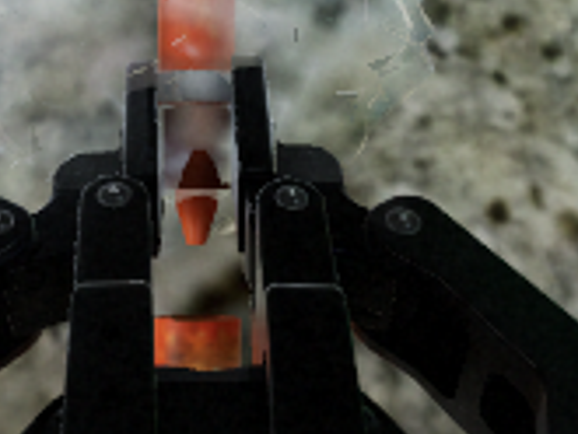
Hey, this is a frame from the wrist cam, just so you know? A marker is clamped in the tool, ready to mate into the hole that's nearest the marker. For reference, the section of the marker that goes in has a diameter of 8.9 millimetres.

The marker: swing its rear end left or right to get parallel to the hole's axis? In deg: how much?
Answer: 0°
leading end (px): [196, 244]
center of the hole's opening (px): [197, 317]
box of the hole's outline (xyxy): [172, 315, 221, 319]
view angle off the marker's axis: 85°
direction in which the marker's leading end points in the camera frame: [0.00, 0.98, -0.18]
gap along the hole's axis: 15 mm
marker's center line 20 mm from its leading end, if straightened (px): [197, 148]
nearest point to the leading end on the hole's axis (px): [197, 244]
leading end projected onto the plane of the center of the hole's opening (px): [195, 320]
